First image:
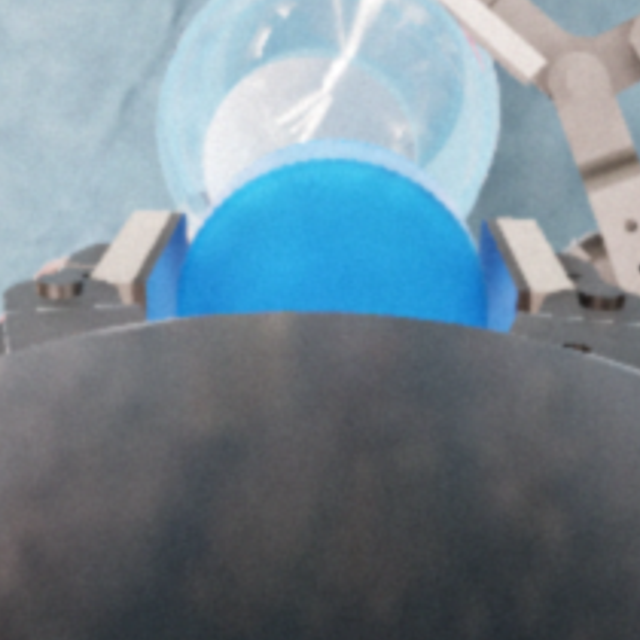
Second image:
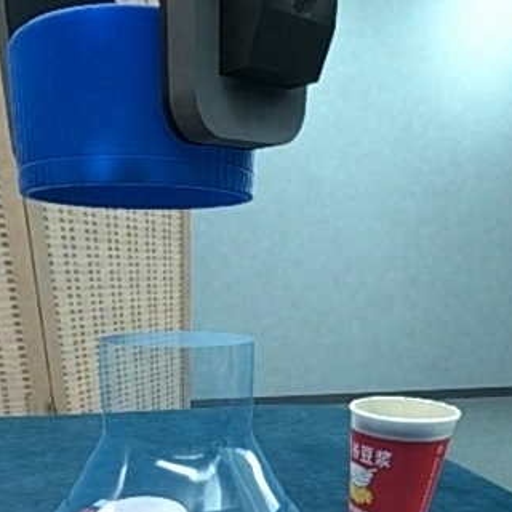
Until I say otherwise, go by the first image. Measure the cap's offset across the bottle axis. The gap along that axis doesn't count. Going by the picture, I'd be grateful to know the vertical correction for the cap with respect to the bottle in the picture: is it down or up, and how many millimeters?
Up, 12.9 mm
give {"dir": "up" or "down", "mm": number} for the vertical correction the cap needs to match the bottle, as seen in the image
{"dir": "up", "mm": 12.9}
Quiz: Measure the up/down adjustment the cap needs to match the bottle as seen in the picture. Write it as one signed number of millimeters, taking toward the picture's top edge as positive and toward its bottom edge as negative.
+12.9 mm
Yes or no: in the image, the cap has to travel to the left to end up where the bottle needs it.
Yes
